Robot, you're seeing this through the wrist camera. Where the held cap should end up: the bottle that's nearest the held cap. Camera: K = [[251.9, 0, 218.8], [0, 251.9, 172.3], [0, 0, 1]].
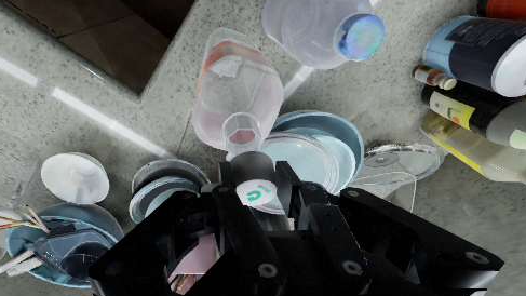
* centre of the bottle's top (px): [243, 144]
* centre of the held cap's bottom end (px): [249, 167]
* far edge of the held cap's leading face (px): [252, 181]
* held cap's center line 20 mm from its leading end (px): [253, 190]
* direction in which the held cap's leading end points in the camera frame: [-0.04, -0.75, 0.66]
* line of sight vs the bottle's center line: 30°
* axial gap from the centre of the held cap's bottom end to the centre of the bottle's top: 20.1 mm
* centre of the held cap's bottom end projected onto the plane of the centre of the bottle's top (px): [246, 152]
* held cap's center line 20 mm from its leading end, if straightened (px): [253, 185]
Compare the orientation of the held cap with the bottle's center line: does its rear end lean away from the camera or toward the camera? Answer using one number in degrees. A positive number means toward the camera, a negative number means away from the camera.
-13
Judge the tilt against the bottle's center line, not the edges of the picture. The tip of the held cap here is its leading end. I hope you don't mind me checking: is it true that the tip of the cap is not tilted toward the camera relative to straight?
No
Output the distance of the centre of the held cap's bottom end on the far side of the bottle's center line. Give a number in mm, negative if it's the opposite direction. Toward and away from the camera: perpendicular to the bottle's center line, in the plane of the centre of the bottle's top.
8.1
